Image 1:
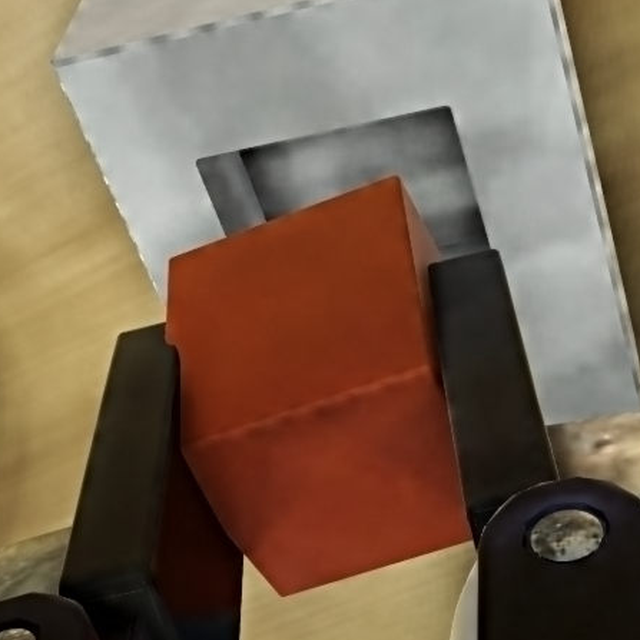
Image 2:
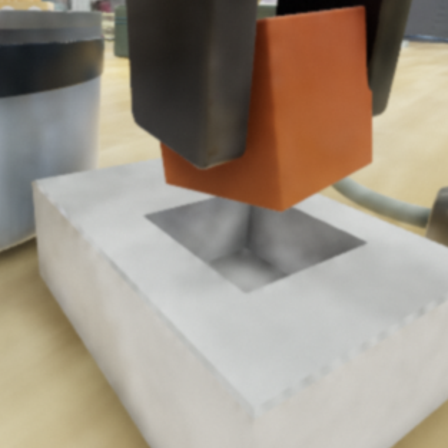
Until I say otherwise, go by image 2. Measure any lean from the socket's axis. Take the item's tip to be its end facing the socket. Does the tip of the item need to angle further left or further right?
Further left
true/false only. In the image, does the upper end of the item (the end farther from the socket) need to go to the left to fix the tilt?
false
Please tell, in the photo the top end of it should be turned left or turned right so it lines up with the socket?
right
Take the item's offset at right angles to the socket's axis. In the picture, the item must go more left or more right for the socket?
More left
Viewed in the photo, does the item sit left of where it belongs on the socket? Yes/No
No
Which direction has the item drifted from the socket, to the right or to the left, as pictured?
It has drifted to the right.
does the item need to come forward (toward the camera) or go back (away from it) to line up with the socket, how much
forward, 1.2 mm
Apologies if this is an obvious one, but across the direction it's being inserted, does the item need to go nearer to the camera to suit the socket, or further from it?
nearer
